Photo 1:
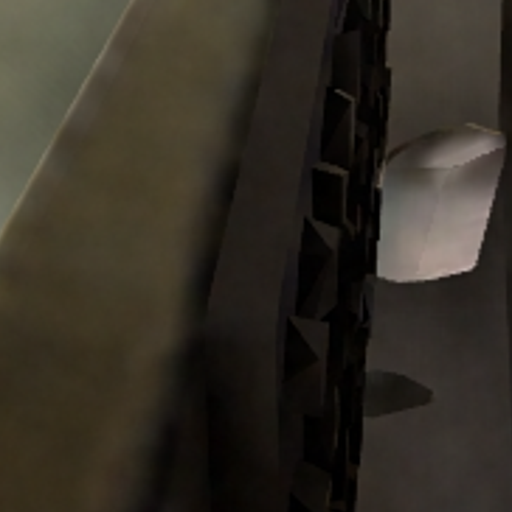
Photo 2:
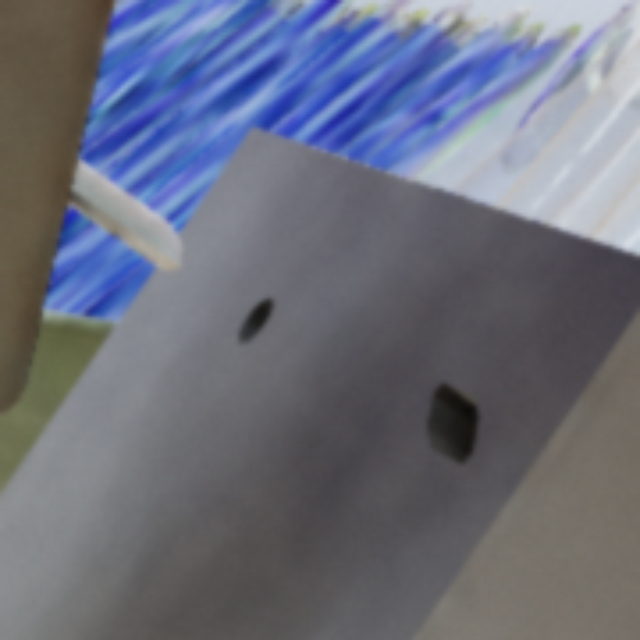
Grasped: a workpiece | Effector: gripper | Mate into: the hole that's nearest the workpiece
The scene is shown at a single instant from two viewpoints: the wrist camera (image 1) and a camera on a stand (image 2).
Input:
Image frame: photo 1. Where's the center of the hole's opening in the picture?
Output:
(373, 393)
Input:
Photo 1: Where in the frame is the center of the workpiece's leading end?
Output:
(415, 272)
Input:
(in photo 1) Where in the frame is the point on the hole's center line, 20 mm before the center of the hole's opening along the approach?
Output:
(406, 265)
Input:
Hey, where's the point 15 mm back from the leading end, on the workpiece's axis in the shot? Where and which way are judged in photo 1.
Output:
(448, 151)
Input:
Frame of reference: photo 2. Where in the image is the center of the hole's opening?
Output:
(452, 422)
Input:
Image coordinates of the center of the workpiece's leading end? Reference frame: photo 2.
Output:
(174, 252)
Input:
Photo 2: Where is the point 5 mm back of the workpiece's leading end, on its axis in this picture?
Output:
(92, 194)
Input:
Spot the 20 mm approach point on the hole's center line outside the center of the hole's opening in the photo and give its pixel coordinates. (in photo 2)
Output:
(133, 195)
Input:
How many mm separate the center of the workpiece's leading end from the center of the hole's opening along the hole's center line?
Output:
16.3 mm
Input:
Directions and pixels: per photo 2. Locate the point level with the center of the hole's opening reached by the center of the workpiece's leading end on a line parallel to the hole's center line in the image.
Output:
(431, 434)
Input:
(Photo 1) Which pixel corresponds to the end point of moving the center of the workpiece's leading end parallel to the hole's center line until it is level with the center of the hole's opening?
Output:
(388, 375)
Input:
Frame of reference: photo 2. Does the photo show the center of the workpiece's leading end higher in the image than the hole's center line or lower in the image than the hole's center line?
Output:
Lower
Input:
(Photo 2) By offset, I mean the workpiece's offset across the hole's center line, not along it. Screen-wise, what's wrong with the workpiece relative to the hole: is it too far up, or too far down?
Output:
It's too far down on the screen.
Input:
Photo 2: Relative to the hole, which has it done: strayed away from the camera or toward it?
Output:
away
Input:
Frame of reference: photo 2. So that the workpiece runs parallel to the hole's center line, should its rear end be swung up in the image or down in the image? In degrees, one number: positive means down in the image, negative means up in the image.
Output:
0
